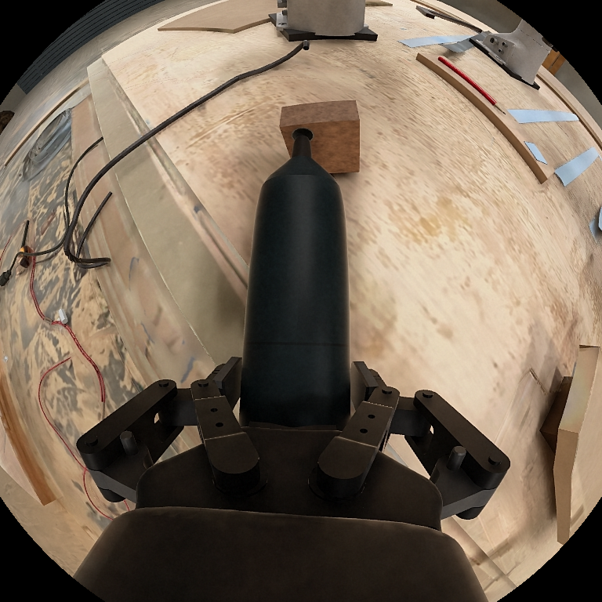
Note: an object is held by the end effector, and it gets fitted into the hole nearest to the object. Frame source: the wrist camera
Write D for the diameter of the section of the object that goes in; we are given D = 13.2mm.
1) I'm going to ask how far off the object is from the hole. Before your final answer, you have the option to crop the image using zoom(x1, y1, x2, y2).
zoom(250, 90, 350, 190)
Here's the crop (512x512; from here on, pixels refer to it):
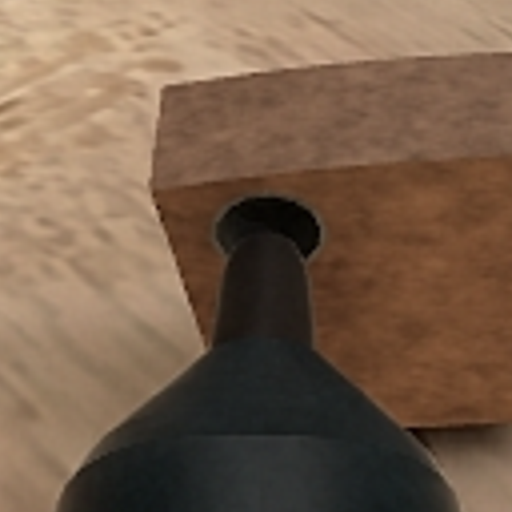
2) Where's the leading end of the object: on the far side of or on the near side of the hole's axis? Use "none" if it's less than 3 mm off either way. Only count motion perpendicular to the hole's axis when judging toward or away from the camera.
none
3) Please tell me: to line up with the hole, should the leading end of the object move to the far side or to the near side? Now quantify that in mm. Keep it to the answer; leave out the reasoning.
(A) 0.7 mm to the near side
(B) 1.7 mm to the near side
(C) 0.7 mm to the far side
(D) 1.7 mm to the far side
B
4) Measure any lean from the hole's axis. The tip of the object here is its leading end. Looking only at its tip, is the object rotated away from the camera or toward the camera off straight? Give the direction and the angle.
Away from the camera, 4°
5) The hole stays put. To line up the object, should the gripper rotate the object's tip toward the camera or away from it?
Rotate the tip 4° toward the camera.
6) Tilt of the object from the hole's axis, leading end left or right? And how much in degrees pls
0°
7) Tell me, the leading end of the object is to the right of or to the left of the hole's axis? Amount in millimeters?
Left, 0.3 mm
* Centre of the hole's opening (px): (268, 233)
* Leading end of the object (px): (265, 257)
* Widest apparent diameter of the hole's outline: 104 px
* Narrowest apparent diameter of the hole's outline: 72 px
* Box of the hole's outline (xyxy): [217, 196, 320, 269]
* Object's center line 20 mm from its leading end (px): (263, 347)
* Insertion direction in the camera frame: [0.03, -0.98, 0.17]
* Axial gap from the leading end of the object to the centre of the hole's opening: 3.4 mm
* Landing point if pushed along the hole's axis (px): (266, 242)
